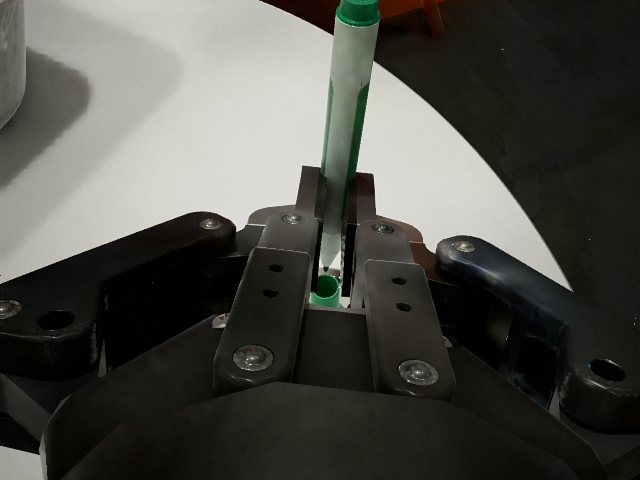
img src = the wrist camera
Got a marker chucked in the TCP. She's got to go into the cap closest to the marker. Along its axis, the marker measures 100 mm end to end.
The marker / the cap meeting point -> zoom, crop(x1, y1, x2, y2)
crop(270, 220, 390, 340)
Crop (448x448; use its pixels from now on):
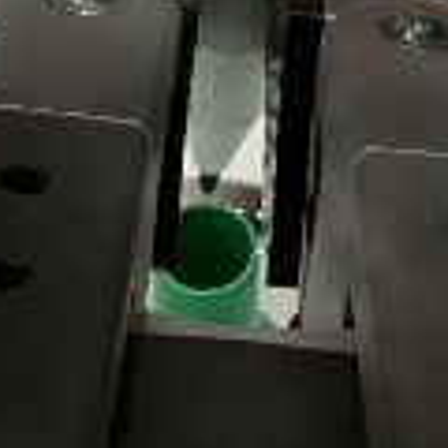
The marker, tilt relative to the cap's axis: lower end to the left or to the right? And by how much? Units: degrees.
left, 5°
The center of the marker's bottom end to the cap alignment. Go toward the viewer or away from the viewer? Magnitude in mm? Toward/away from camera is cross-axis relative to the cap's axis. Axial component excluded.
away, 2.3 mm
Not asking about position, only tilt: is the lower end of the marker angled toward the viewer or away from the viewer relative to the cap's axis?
toward
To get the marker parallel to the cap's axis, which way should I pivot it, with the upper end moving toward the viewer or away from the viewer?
toward
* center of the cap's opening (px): (204, 248)
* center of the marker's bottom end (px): (206, 197)
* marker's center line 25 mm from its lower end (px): (230, 10)
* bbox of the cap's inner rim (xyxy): [156, 206, 252, 290]
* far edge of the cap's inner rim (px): (204, 206)
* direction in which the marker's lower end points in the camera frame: [-0.07, 0.67, 0.74]
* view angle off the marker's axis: 39°
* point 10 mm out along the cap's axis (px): (204, 196)
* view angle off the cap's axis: 29°
